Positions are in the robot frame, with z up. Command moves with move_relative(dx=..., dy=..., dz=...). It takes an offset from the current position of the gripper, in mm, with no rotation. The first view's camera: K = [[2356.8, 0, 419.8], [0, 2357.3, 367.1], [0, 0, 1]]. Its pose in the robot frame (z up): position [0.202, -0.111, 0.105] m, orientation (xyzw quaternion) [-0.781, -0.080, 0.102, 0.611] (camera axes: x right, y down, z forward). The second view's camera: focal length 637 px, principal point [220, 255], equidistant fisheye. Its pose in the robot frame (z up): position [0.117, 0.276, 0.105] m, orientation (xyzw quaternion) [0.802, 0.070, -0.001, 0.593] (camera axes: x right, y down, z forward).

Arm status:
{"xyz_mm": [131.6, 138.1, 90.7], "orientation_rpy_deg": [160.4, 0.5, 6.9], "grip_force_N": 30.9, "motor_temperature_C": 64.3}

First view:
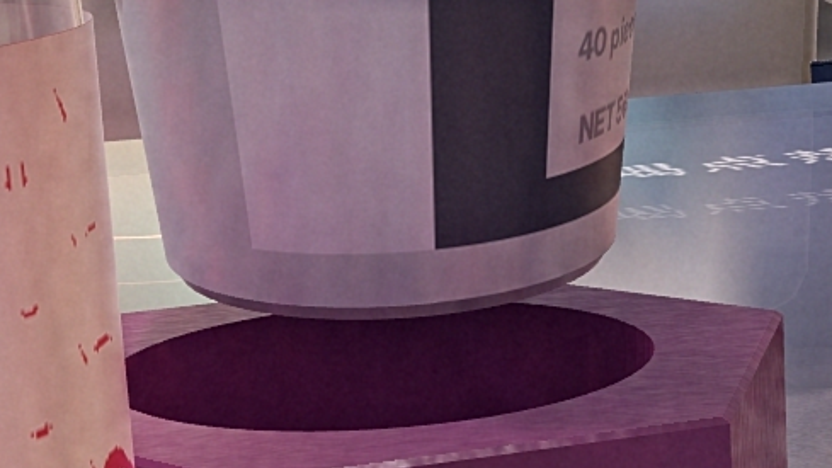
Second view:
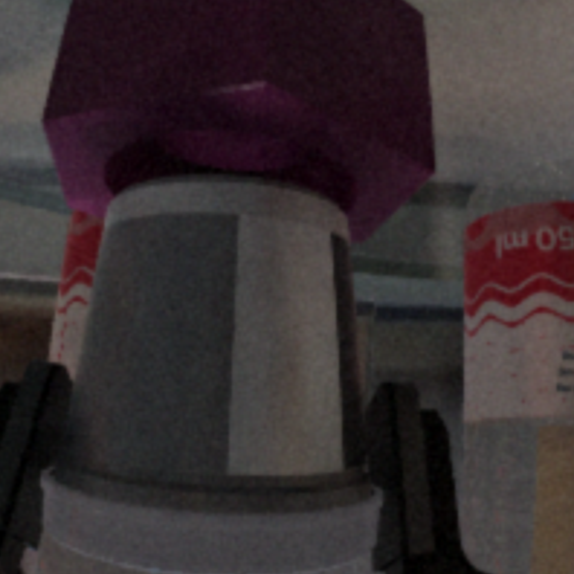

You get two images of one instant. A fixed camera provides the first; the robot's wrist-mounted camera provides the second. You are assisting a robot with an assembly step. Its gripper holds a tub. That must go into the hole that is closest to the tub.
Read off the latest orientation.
[160.4, 0.5, 6.9]

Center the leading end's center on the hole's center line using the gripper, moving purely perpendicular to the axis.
move_relative(dx=1.1, dy=-11.5, dz=0.0)
